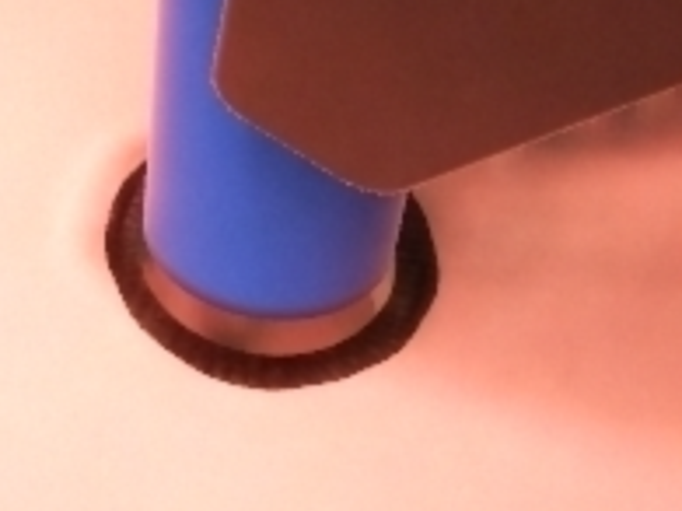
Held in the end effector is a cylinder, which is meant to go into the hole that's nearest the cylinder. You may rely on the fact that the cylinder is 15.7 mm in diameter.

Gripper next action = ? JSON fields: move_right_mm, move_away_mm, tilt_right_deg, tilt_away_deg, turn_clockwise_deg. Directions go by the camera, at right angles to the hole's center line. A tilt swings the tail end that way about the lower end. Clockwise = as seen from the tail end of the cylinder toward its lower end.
{"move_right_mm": 0.0, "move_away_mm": 2.0, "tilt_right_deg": 2, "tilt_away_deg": -10, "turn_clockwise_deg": 0}
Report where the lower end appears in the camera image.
x=266, y=235
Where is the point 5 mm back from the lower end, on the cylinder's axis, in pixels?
x=274, y=178
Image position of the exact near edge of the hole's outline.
x=244, y=353
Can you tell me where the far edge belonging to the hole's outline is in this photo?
x=283, y=147
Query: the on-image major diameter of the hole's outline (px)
262 px
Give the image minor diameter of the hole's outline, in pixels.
207 px
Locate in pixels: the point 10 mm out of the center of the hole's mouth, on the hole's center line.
x=282, y=153
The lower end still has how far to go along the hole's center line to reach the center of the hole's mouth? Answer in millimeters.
3.9 mm
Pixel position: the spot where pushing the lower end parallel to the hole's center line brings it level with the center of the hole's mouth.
x=260, y=268
